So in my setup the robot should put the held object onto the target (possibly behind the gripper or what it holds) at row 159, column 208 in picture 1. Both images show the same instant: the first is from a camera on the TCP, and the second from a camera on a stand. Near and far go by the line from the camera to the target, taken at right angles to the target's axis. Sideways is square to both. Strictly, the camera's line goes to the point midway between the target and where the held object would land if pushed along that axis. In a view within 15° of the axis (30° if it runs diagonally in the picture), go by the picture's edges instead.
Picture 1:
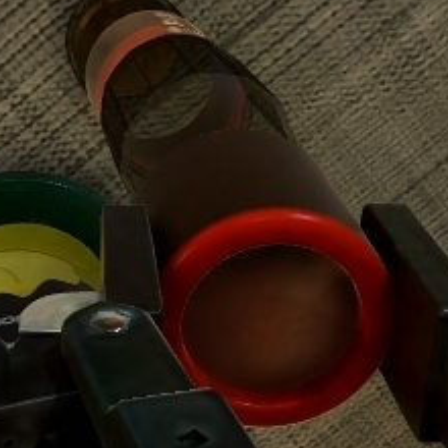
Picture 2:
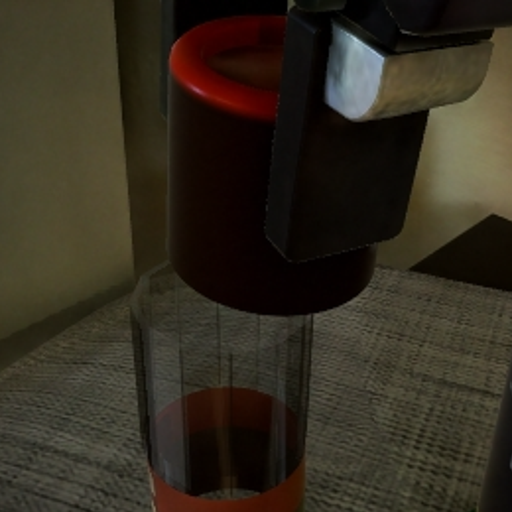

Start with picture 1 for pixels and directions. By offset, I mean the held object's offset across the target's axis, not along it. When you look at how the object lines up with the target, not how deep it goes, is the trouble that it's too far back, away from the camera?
Yes
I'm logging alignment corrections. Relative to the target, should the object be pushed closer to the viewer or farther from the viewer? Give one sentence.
It should be pushed closer to the viewer.
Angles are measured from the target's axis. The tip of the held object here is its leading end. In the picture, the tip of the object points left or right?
right
